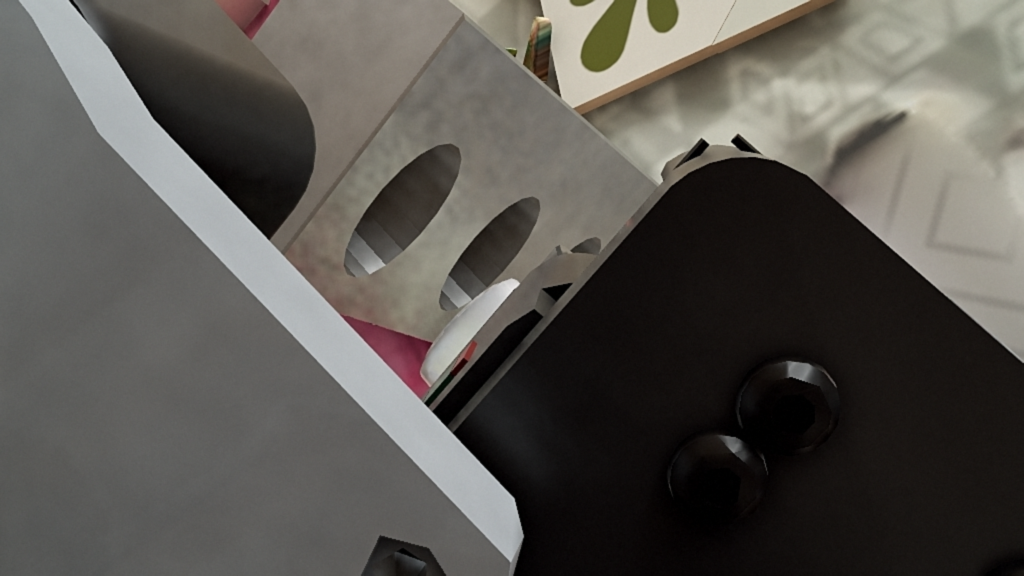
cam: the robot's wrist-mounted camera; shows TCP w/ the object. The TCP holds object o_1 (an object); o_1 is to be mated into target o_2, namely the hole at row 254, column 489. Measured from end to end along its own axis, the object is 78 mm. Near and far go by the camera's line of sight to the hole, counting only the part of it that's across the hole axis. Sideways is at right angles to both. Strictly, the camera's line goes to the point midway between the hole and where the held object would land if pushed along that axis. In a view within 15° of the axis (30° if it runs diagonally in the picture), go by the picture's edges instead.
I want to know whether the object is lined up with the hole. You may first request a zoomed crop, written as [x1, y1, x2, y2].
[260, 100, 650, 490]
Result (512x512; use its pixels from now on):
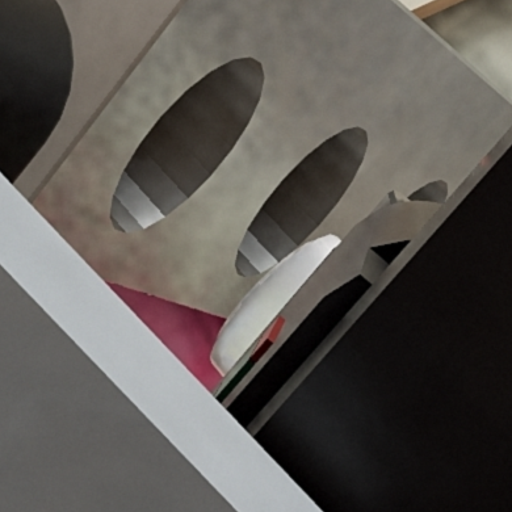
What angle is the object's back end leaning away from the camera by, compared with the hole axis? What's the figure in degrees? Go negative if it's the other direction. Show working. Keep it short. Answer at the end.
If it were straight, the object would be seen about 58° from end-on
It's seen about 68° from end-on
Its back end leans 68 - 58 = 10° away from the camera, so its leading end points towards the camera
Answer: 10
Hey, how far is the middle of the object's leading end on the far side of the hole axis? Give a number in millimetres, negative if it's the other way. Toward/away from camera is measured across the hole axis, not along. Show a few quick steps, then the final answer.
Leading end at (267, 293), hole at (301, 203)
Gap along the axis ≈ 3.3 mm
Pushed straight in, it lands at (254, 278)
Its miss has a component of 21.7 px away from the camera
Scale that way ≈ 3.93 px/mm
Offset = 21.7 / 3.93 = 5.5 mm
Answer: 5.5
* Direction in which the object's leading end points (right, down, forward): [-0.63, -0.68, 0.37]
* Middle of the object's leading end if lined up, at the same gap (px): (316, 217)
